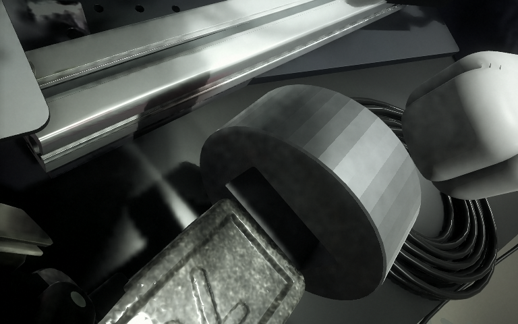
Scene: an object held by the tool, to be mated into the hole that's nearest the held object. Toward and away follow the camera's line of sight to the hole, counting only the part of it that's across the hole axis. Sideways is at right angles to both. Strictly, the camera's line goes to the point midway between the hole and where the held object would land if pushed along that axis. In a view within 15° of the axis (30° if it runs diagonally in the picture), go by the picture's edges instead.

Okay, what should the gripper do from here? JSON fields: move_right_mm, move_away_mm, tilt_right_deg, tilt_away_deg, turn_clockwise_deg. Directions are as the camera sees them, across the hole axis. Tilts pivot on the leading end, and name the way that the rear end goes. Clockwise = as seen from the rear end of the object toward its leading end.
{"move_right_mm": 1.3, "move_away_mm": -12.3, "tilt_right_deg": -1, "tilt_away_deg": 7, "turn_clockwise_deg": 3}
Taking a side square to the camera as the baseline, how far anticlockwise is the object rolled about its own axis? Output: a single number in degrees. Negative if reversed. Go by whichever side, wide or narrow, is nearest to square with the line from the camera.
-11
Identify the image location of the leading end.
(255, 242)
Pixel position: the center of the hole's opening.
(278, 221)
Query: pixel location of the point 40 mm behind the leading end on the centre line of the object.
(193, 316)
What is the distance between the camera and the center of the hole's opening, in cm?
14.6 cm
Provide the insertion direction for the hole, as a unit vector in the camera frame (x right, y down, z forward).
[0.61, -0.56, 0.57]
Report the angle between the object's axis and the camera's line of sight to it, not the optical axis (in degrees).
59 deg
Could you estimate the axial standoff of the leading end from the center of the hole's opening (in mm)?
8 mm
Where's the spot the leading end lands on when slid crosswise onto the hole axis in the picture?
(266, 235)
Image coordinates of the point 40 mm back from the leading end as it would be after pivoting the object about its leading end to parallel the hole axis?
(190, 317)
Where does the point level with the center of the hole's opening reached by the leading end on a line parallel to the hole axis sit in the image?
(267, 230)
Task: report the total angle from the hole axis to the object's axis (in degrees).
7 deg
